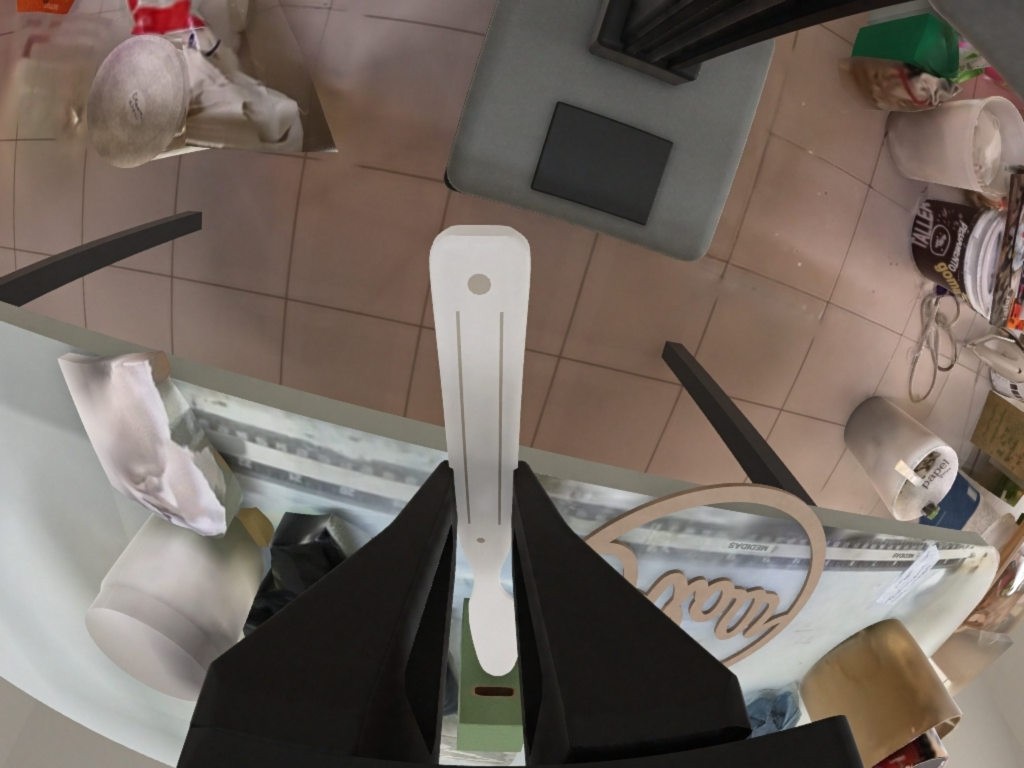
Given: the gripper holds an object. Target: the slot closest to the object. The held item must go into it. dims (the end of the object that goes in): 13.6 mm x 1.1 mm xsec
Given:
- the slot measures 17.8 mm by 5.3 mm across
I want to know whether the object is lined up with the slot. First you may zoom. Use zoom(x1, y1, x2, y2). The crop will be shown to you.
zoom(430, 590, 580, 740)
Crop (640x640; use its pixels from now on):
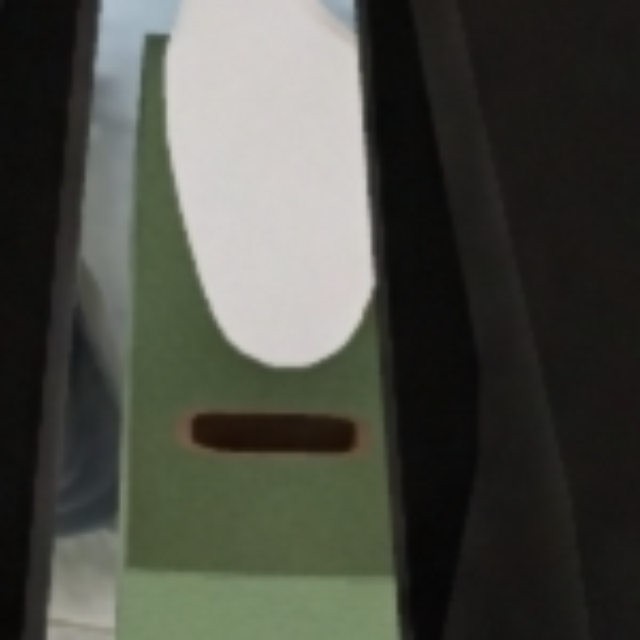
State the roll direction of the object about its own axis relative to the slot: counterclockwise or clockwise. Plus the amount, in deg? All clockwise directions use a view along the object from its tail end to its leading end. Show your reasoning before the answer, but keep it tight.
Across its leading end, its midline runs from (256, 360) to (319, 362)
Matched to the slot, that would run from (256, 361) to (319, 361)
So it's rolled about 2° clockwise
So: clockwise, 2°
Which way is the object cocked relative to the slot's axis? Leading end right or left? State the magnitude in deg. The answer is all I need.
right, 4°
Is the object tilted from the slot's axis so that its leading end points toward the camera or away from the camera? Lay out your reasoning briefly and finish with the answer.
Leading end at (287, 361)
50 mm back along its center line: (285, 175)
If it were straight, that would be at (343, 67)
The difference has a component of 105.6 px toward the camera
At about 8.97 px/mm, that's 105.6 / 8.97 = 11.8 mm
Its tail end leans asin(11.8 / 50) = 14° that way, so its leading end points away from the camera
So: away
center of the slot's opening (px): (274, 433)
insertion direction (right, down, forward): [-0.12, 0.90, 0.43]
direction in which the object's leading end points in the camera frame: [-0.02, 0.78, 0.62]
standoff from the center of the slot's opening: 15.8 mm
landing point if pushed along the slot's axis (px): (273, 433)
